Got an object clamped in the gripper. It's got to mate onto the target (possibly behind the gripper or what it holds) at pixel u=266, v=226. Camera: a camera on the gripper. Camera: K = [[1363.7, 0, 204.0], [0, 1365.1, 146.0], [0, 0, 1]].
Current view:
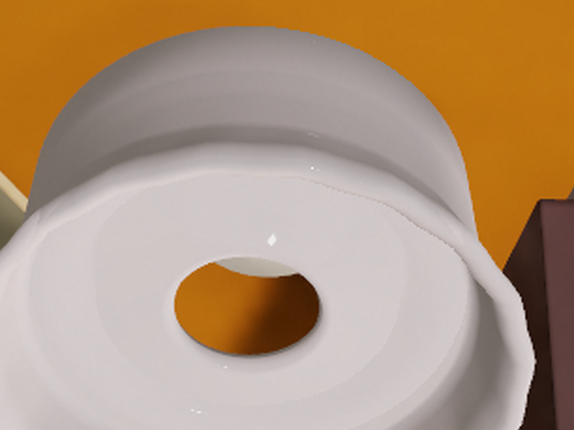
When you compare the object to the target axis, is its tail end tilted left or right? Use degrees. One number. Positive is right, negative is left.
0
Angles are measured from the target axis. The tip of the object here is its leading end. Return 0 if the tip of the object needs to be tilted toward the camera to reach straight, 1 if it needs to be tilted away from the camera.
0
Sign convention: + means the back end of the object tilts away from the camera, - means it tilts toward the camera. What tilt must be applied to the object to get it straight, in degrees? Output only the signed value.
+3
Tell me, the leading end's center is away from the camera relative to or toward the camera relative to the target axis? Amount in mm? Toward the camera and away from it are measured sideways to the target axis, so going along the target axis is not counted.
toward, 3.4 mm
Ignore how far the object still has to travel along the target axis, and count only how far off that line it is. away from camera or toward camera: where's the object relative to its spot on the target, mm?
toward camera, 3.4 mm
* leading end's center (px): (249,208)
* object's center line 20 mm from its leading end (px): (244,358)
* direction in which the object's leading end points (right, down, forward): [0.05, -0.59, 0.80]
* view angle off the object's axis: 39 deg
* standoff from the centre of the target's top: 1.3 mm
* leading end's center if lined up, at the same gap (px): (266,235)
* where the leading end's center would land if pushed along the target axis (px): (250,199)
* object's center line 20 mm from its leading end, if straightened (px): (243,367)
